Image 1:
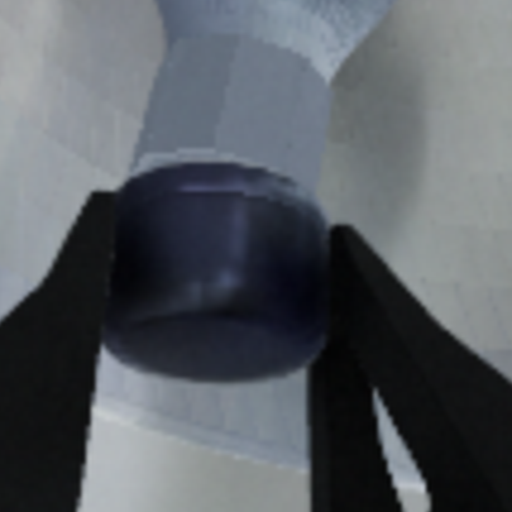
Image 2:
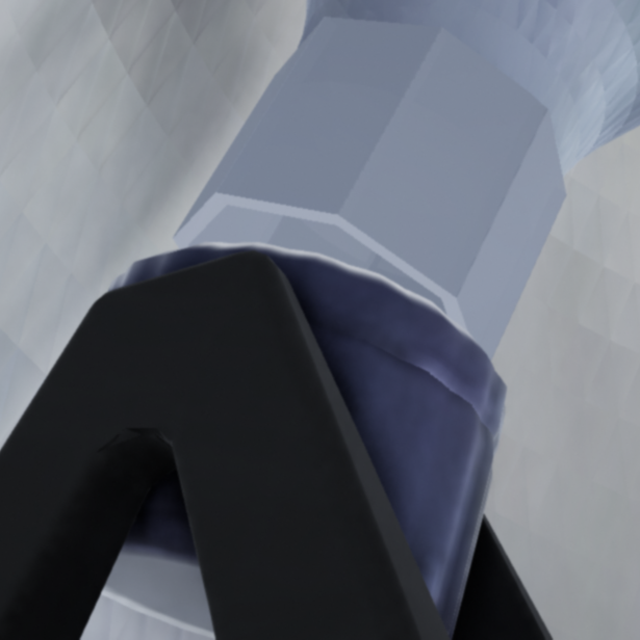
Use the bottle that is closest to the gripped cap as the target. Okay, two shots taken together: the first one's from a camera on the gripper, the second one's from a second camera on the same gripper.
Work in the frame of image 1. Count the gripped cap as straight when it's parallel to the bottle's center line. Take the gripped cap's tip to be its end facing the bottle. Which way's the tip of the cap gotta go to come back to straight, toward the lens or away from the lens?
Toward

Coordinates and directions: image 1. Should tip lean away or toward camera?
toward

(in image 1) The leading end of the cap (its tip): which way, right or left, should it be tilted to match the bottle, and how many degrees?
Right, 8°
